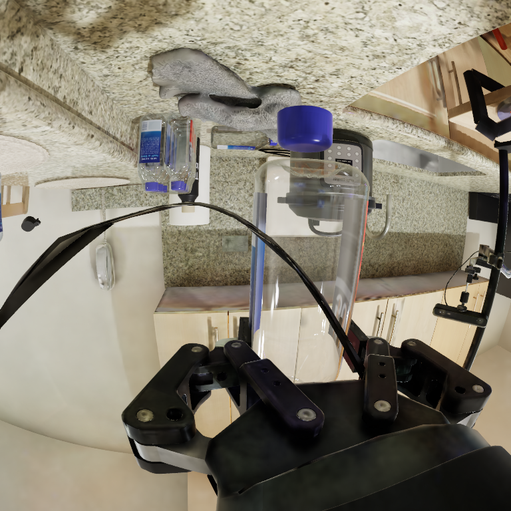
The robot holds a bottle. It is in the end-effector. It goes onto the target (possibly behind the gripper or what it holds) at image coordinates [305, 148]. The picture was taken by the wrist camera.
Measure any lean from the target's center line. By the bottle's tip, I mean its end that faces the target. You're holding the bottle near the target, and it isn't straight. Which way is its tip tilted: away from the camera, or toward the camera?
toward
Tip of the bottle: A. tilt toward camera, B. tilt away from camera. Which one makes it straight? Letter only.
B
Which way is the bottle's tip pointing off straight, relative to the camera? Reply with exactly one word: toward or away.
toward
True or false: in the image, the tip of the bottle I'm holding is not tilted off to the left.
True
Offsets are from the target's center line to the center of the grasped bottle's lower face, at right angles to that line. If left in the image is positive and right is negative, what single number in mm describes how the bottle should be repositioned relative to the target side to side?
+3.4 mm
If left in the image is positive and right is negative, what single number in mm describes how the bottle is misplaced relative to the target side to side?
-3.4 mm
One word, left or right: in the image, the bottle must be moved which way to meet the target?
left
